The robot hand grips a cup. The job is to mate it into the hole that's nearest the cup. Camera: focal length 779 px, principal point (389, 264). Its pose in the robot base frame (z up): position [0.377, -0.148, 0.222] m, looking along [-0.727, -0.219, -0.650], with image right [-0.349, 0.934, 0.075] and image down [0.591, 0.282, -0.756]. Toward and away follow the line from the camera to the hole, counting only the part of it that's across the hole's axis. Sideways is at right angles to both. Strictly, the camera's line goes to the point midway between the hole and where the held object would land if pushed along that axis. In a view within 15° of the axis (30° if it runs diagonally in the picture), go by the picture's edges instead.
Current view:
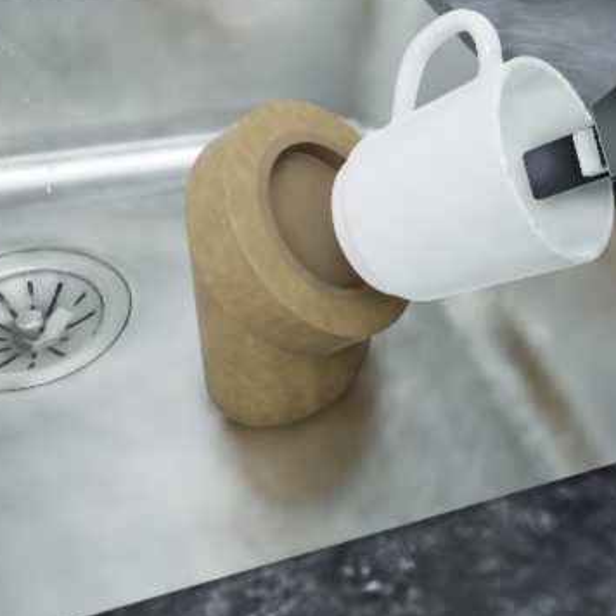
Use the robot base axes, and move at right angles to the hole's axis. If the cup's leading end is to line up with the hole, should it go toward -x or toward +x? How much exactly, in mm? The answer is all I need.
-x, 14.1 mm
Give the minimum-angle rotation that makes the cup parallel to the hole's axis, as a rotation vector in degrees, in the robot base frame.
[4, -3, 3]
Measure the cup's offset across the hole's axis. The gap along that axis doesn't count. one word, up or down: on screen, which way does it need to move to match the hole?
up
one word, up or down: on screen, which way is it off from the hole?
down
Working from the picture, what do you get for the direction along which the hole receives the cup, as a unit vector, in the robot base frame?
[0.00, -0.70, -0.71]
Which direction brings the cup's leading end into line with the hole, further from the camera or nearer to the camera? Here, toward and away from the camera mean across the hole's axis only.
further
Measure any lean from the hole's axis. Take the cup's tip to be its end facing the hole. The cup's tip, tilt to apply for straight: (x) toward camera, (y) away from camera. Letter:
x
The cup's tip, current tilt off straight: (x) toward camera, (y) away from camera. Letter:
y
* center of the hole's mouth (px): (331, 214)
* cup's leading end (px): (384, 223)
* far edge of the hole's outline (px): (373, 192)
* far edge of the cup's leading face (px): (423, 201)
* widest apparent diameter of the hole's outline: 159 px
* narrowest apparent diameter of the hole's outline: 102 px
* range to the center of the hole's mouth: 37.3 cm
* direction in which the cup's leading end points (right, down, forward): [-0.72, 0.24, 0.65]
